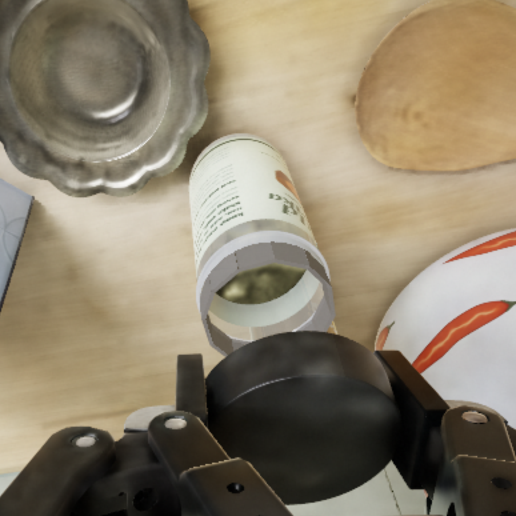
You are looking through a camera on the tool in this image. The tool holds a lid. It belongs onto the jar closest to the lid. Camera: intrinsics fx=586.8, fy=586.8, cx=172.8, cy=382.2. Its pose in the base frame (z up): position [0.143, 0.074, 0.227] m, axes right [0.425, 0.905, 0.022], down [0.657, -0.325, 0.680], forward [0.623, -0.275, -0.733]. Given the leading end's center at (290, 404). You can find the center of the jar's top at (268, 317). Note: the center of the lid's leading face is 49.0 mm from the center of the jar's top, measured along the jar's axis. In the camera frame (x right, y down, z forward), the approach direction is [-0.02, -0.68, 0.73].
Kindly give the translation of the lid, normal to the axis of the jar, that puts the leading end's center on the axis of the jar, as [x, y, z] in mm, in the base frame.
[7.5, -1.6, 0.0]
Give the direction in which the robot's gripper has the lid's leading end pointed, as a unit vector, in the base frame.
[-0.01, 0.02, -1.00]
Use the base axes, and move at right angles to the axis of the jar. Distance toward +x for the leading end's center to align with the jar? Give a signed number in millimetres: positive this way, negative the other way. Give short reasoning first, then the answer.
Move to the right ≈ -0.5 mm, along [0.14, 0.99, 0.00]
Move away from the viewer ≈ 7.6 mm, along [0.99, -0.14, 0.00]
x: -0.5 × 0.14 + 7.6 × 0.99 = 7.5 mm
=> 7.5
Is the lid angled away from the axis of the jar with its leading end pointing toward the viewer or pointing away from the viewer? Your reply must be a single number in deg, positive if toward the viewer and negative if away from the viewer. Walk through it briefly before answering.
If it were straight, the lid would be seen about 46° from end-on
It's seen about 47° from end-on
Its tail end leans 47 - 46 = 1° away from the viewer, so its leading end points toward the viewer
=> 1
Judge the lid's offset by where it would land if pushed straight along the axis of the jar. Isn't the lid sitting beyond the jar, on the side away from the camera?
No
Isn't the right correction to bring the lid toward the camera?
No
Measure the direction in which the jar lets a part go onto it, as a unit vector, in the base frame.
[0.00, 0.00, -1.00]
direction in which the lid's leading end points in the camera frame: [-0.01, -0.70, 0.72]
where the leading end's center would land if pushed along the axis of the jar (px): (265, 299)
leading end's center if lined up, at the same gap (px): (293, 422)
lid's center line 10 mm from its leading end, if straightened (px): (297, 431)
